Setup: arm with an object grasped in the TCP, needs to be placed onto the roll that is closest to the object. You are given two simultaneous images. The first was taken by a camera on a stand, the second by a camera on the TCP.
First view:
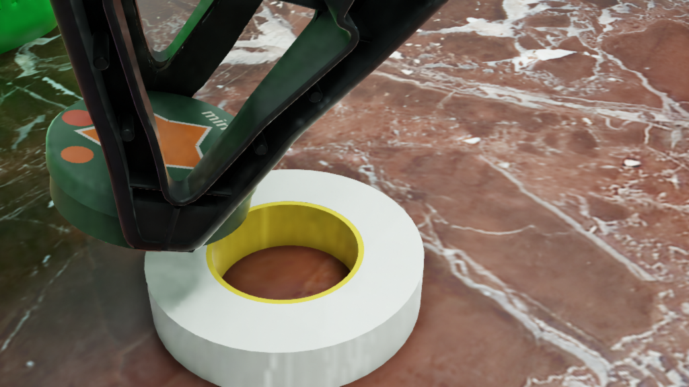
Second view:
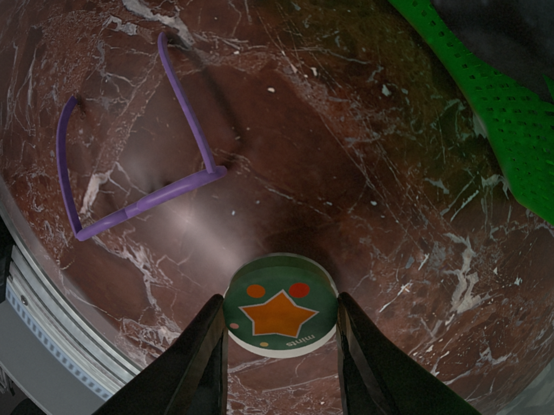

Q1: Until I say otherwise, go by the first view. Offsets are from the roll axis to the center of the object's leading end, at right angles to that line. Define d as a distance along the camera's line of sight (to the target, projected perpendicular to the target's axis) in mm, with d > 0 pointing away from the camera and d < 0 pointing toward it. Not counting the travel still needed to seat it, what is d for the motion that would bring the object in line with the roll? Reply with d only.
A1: 1.4

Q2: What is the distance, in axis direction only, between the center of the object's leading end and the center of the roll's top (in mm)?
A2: 22.8 mm

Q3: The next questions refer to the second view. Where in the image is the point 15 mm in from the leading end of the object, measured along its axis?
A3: (280, 320)

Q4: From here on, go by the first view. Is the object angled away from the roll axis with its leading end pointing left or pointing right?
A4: left

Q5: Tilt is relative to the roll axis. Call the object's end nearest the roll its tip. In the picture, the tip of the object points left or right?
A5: left

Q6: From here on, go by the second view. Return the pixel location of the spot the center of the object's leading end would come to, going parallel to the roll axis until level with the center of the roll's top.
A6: (280, 272)

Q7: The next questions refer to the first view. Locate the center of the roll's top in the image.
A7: (285, 248)

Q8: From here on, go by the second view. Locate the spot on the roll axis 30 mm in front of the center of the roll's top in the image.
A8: (281, 353)

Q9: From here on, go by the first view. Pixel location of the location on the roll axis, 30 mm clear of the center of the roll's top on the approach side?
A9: (281, 152)

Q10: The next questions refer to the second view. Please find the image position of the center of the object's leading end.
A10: (280, 295)

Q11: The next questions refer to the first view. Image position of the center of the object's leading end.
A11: (153, 193)

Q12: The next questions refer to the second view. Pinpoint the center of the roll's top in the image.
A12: (281, 317)

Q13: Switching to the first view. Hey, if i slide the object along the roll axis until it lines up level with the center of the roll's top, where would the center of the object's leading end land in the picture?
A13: (164, 265)
